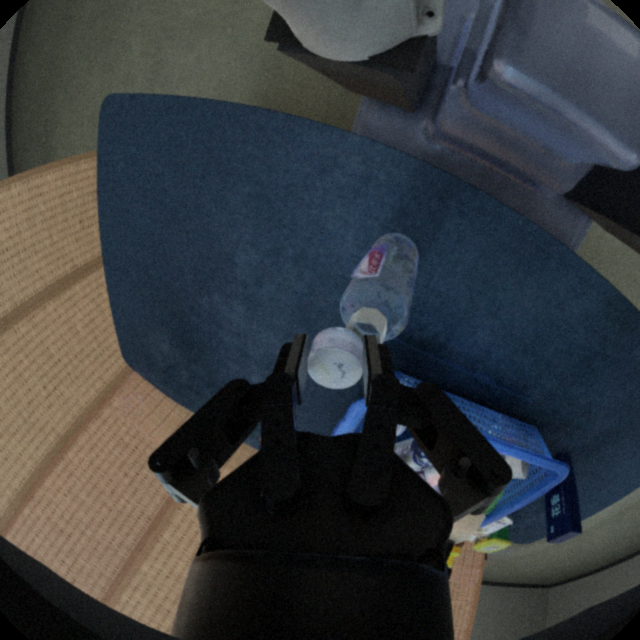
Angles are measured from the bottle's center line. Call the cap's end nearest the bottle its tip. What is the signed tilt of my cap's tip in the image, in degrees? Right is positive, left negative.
-10°

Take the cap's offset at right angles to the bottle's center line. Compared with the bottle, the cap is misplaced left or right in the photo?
Left

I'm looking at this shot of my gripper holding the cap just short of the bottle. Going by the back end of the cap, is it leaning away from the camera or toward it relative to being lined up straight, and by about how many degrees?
Toward the camera, 5°

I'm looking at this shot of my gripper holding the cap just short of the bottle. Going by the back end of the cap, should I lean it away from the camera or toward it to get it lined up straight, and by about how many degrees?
Away from the camera, 5°

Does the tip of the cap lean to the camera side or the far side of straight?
It leans to the far side, by 5°.
